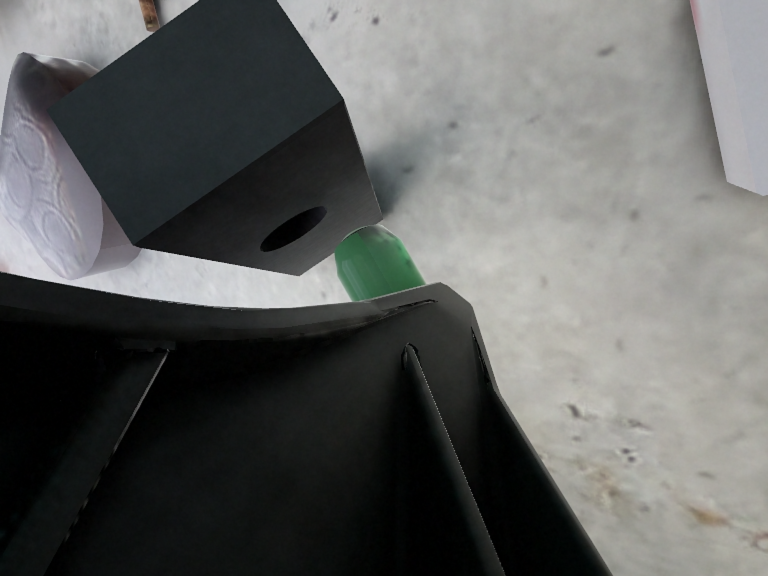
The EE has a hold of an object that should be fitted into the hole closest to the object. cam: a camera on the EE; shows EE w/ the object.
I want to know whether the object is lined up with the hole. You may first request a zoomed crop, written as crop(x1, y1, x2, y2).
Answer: crop(210, 120, 450, 360)
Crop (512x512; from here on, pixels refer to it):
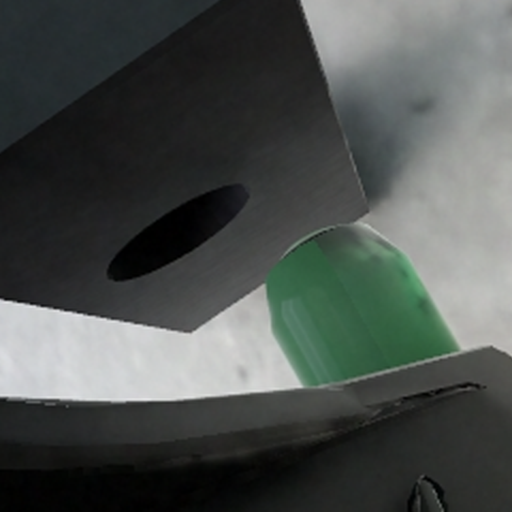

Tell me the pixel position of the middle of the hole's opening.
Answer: (180, 233)

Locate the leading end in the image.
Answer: (309, 242)

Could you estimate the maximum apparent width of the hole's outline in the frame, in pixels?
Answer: 168 px

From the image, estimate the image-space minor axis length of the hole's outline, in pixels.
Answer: 45 px

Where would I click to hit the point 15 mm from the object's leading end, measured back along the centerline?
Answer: (371, 350)

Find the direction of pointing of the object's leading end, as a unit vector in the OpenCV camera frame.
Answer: [-0.49, -0.86, 0.16]

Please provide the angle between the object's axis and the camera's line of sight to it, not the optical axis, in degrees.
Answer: 73 deg

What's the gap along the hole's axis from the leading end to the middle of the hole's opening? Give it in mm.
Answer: 9.5 mm

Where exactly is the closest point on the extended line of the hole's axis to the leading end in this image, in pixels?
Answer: (224, 299)

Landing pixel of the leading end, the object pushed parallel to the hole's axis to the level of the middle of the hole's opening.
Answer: (265, 176)

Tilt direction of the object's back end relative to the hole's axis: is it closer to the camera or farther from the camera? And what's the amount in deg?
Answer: Closer, 6 deg

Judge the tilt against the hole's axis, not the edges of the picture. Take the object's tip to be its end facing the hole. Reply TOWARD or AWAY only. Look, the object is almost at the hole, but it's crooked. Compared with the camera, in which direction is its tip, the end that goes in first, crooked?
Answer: AWAY

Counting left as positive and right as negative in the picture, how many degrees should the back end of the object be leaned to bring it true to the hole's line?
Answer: -4°

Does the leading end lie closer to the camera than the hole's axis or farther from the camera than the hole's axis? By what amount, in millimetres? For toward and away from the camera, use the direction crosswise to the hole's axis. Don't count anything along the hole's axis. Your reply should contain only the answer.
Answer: Closer, 0.8 mm
